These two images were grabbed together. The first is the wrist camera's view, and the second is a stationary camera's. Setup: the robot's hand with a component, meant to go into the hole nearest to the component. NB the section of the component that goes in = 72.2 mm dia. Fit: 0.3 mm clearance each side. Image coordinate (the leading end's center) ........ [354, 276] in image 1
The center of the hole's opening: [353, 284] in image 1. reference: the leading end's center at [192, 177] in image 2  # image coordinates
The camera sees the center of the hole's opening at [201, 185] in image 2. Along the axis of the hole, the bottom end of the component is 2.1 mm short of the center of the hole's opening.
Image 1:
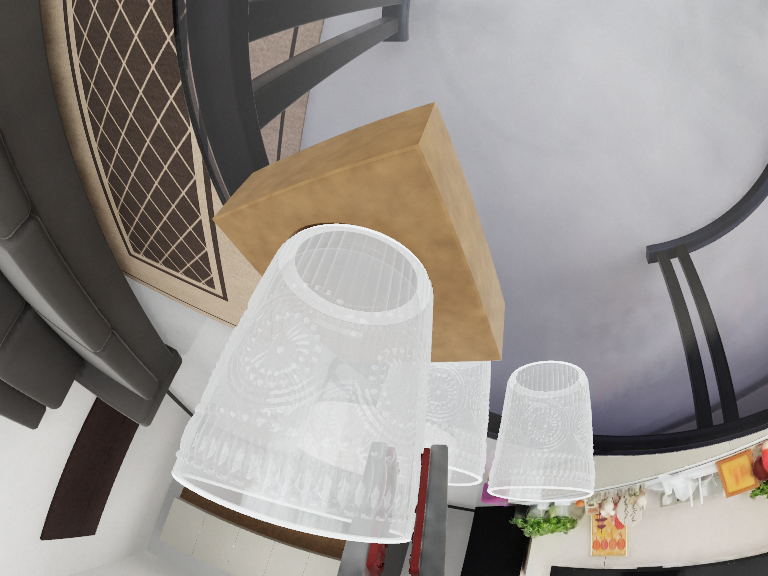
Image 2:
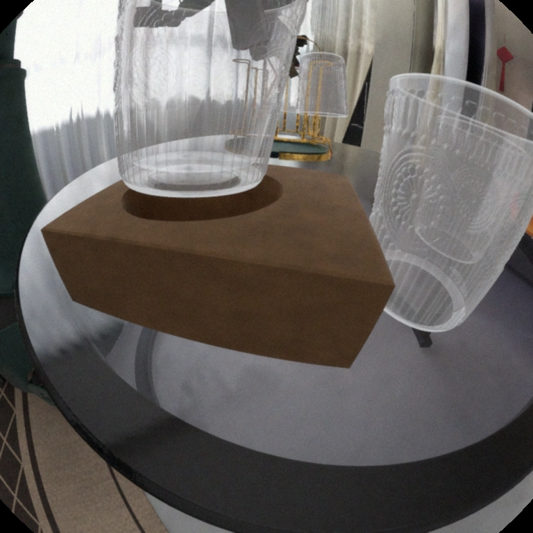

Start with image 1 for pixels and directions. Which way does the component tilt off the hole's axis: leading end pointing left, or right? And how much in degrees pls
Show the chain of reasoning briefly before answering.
Leading end at [354, 276]
50 mm back along its center line: [323, 385]
If it were straight, that would be at [313, 381]
The difference has a component of 11.5 px right
At about 2.82 px/mm, that's 11.5 / 2.82 = 4.1 mm
Its tail end leans asin(4.1 / 50) = 5° that way, so its leading end points left
Final answer: 5° left
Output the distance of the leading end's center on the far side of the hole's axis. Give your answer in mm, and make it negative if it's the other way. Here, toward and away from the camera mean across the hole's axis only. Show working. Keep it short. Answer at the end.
Image 1: leading end at [354, 276], hole at [353, 284]
Image 2: leading end at [192, 177], hole at [201, 185]
Let g be the gap along the axis, d the offset away from image 1's camera, and s the offset to the right in image 1
s ≈ -0.9 mm
In image 1 it looks -3.5 mm out along the axis: 0.81 g + 0.59 d = -3.5
In image 2 it looks 4.4 mm out along the axis: 0.95 g - 0.28 d + 0.11 s = 4.4
Solving: g = 2.1 mm, d = -8.9 mm
Final answer: -8.9
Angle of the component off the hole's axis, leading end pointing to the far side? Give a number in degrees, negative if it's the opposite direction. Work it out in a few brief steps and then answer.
Leading end at [354, 276]
50 mm back along its center line: [323, 385]
If it were straight, that would be at [313, 381]
The difference has a component of 0.9 px to the far side
At about 0.89 px/mm, that's 0.9 / 0.89 = 1.0 mm
Its tail end leans asin(1.0 / 50) = 1° that way, so its leading end points to the near side
Final answer: -1
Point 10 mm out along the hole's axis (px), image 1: [346, 302]
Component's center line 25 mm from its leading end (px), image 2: [195, 124]
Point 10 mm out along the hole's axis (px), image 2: [200, 164]
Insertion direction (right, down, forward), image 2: [-0.06, 0.80, 0.60]
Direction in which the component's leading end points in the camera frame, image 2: [-0.14, 0.81, 0.57]
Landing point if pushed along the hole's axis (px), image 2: [192, 181]
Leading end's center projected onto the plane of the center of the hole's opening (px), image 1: [356, 272]
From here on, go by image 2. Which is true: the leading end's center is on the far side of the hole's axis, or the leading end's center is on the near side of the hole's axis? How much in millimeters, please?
8.0 mm to the far side
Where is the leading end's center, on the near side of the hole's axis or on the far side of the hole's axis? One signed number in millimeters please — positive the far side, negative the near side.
8.0
